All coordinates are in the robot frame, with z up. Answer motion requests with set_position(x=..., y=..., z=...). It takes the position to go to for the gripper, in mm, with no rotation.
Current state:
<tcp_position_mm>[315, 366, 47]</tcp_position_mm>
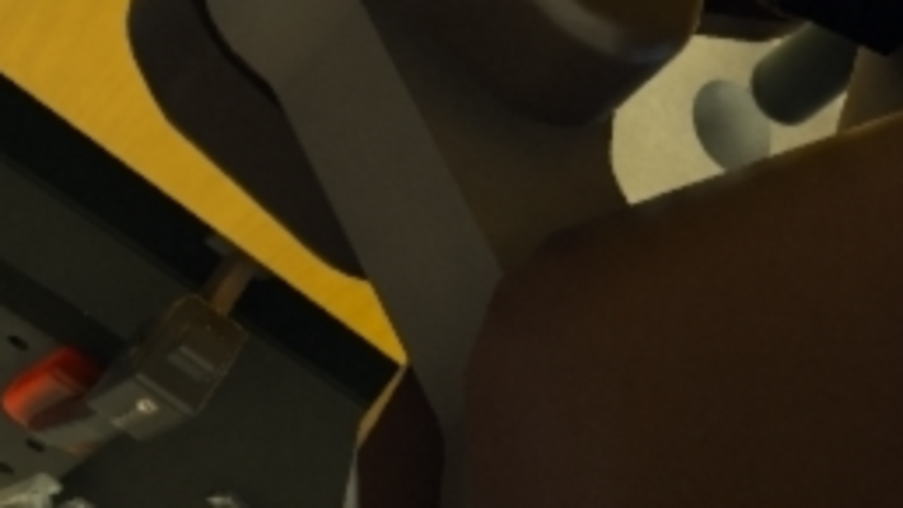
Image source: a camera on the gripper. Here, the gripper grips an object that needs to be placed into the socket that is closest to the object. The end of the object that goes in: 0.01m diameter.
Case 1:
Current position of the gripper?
[315, 366, 47]
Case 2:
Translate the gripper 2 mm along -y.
set_position(x=315, y=364, z=47)
